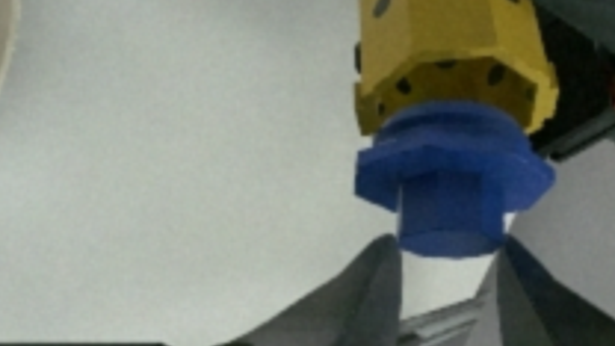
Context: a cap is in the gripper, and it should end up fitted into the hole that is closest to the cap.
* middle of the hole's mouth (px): (456, 114)
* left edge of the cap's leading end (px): (380, 135)
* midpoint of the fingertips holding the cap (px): (447, 222)
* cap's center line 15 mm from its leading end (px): (450, 190)
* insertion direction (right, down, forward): [-0.08, -0.86, 0.50]
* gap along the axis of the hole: 6 mm
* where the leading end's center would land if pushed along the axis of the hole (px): (448, 114)
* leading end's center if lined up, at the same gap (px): (458, 133)
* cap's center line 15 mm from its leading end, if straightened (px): (457, 185)
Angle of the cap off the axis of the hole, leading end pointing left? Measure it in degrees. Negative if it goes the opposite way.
-7
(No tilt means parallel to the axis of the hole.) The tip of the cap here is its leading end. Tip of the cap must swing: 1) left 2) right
1
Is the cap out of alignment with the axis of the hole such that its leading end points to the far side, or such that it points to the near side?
near side
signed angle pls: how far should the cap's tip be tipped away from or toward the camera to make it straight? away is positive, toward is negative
+9°
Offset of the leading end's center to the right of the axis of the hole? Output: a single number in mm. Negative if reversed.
-2
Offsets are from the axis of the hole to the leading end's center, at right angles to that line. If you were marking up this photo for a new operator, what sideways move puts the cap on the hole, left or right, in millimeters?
Right, 2 mm
